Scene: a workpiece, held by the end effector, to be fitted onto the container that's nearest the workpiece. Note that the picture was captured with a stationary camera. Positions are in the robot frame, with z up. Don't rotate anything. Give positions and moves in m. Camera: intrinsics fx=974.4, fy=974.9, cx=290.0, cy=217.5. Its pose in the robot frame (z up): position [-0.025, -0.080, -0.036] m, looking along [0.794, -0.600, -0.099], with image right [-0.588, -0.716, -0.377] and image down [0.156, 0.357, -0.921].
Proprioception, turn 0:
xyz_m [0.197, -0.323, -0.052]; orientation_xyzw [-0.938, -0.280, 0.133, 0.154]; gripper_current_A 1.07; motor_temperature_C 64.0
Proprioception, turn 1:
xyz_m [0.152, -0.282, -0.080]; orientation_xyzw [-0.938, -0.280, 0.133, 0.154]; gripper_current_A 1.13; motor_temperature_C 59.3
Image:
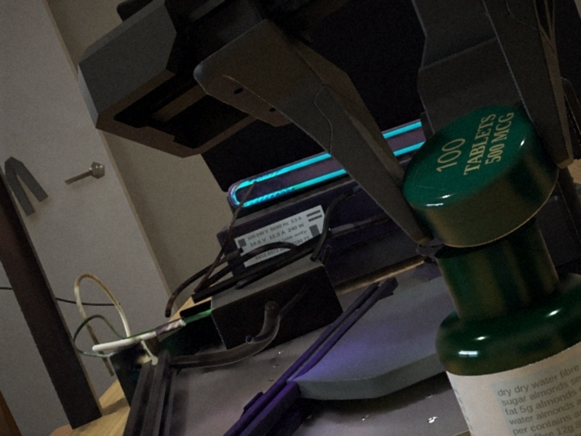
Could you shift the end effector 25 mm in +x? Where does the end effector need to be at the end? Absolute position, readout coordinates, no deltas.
[0.177, -0.282, -0.080]
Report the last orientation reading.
[-0.938, -0.280, 0.133, 0.154]
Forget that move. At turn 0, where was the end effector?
[0.197, -0.323, -0.052]
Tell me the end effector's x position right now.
0.152
